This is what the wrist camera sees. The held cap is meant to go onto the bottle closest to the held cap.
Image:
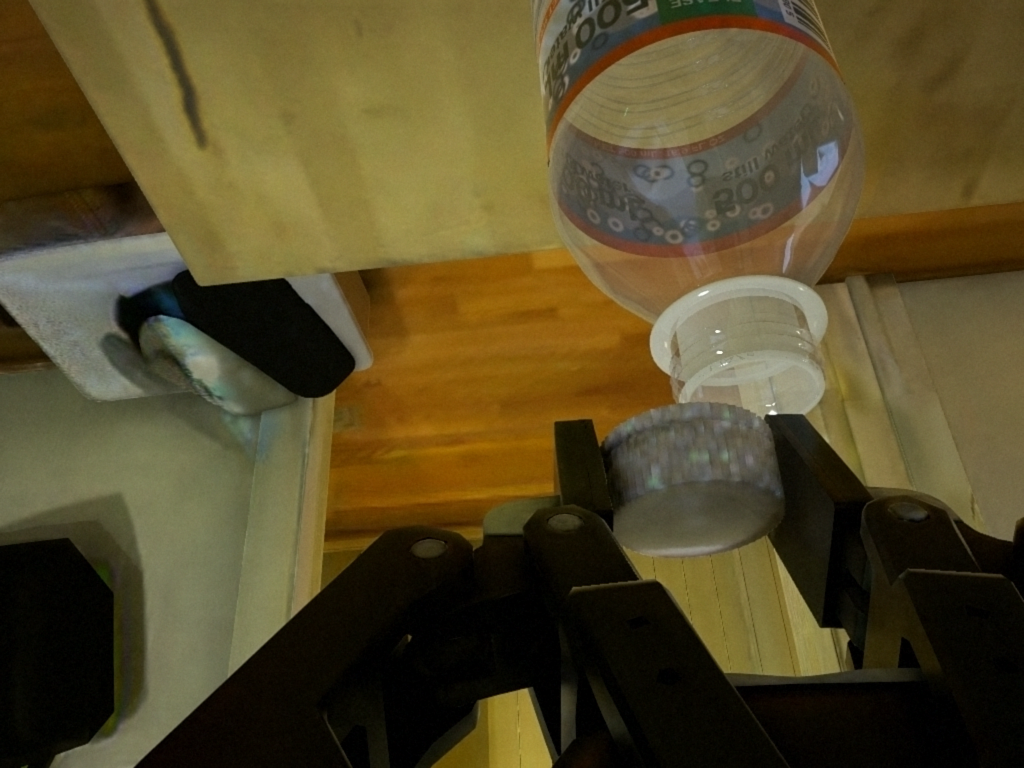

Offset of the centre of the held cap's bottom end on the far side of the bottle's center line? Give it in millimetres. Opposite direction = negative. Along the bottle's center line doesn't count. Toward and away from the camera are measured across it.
2.0
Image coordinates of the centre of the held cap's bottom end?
(683, 447)
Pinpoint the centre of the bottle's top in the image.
(752, 398)
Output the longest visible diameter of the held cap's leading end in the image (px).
175
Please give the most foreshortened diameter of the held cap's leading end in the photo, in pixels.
86
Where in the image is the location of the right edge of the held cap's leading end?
(771, 432)
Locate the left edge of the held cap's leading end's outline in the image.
(598, 462)
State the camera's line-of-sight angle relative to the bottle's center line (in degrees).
58
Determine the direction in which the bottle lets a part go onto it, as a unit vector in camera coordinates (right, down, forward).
[-0.04, -0.82, 0.57]
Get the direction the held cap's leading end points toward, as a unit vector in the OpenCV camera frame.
[-0.04, -0.82, 0.57]
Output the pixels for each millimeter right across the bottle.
5.9
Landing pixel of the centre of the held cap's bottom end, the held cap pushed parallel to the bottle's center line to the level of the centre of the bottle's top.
(678, 418)
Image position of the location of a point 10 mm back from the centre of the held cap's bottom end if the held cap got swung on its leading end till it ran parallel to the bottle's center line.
(692, 498)
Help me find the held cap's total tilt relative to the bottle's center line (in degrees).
0
